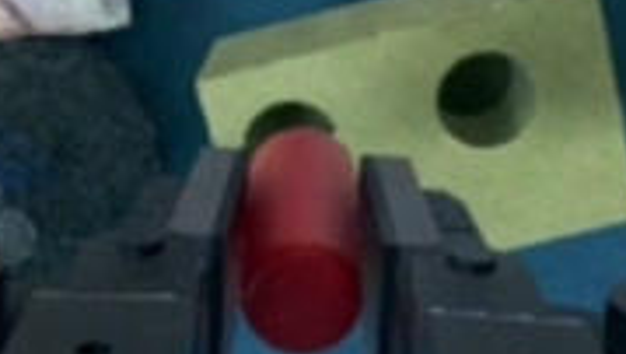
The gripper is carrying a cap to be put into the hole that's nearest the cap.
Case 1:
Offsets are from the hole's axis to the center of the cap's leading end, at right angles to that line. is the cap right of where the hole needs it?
yes
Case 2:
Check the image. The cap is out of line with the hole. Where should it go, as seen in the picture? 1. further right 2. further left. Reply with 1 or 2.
2
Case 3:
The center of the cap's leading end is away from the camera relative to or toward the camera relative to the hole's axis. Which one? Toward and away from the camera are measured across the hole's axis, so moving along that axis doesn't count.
Toward
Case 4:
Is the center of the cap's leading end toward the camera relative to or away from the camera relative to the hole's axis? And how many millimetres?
3.6 mm toward
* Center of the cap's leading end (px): [302, 179]
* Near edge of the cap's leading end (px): [304, 126]
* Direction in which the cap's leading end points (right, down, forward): [0.02, -0.20, 0.98]
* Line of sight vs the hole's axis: 18°
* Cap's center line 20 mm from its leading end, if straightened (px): [302, 227]
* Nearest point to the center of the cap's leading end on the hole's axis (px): [288, 200]
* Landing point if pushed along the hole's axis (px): [303, 131]
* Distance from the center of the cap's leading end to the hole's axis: 4.2 mm
